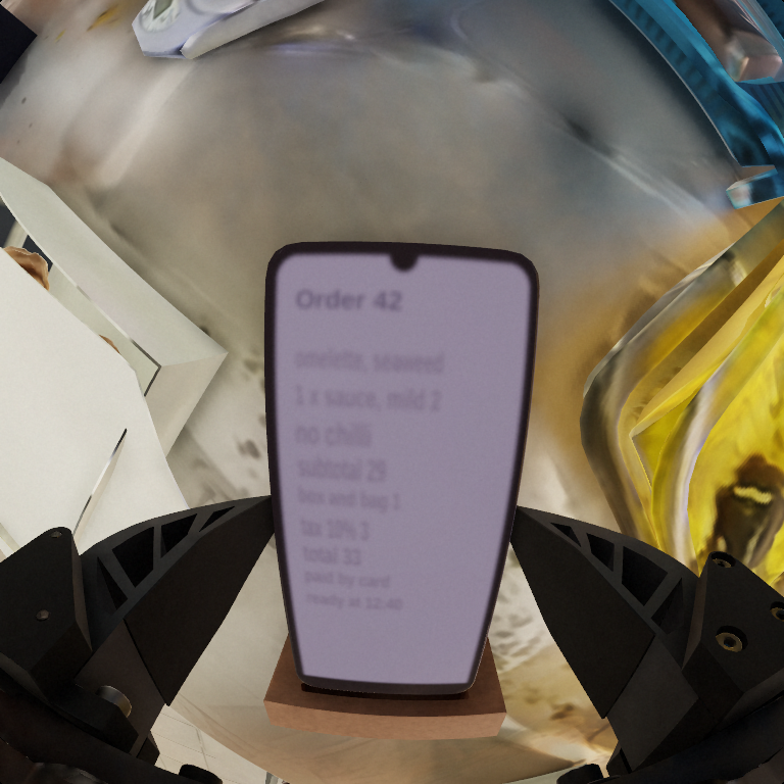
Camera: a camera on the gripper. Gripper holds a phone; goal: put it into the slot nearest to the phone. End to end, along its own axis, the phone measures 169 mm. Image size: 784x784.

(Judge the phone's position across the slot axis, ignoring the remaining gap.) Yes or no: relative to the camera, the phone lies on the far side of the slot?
No
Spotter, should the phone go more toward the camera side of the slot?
No
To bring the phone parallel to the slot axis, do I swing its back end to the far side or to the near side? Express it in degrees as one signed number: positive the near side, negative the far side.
-2
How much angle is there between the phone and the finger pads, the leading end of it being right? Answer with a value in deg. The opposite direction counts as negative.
0
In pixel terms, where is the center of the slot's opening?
(384, 692)
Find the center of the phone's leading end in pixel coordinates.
(384, 689)
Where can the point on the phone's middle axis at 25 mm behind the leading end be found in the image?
(385, 656)
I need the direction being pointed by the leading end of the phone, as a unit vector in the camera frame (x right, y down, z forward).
[-0.04, 0.98, 0.19]
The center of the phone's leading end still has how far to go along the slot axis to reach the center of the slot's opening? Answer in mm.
9.2 mm
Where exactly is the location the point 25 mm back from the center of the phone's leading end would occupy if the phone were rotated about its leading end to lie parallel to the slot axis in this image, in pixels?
(385, 654)
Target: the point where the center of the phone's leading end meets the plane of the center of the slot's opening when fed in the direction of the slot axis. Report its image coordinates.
(383, 700)
